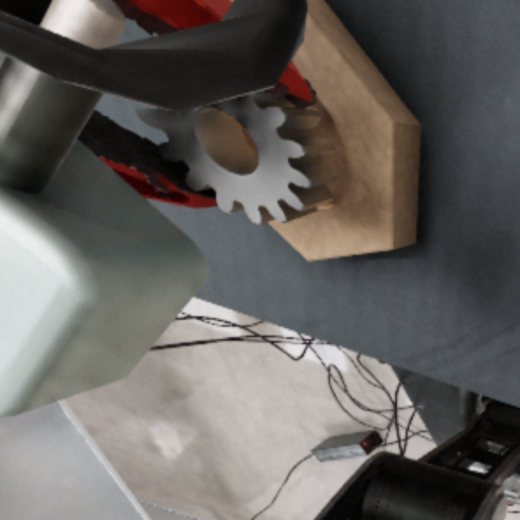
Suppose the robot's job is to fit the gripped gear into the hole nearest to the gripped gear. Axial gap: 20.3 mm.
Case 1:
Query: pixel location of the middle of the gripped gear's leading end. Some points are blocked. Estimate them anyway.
[269, 140]
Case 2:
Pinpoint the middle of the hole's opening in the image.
[292, 141]
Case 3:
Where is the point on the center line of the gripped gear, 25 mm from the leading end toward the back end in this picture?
[228, 142]
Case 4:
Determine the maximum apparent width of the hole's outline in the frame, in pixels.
166 px
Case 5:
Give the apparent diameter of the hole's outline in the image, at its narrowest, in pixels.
89 px
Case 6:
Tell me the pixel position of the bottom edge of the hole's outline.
[318, 209]
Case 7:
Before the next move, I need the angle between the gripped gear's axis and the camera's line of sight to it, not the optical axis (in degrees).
26 degrees
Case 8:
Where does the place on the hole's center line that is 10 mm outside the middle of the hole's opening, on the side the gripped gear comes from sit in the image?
[272, 140]
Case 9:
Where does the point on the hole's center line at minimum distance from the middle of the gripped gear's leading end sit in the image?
[249, 139]
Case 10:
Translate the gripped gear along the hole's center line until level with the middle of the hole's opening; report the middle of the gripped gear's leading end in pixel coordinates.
[310, 142]
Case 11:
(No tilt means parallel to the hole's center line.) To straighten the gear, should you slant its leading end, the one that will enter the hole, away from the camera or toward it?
toward
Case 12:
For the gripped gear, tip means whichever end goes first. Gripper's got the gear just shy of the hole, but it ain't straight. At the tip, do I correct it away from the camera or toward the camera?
Toward
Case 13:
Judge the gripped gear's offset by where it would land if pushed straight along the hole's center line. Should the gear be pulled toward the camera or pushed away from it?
pushed
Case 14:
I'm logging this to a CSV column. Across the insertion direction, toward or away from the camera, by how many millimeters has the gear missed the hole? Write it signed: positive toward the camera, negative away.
8
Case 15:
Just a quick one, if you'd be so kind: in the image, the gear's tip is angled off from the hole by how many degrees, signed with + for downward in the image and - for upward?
-2°
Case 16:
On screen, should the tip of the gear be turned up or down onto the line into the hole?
down
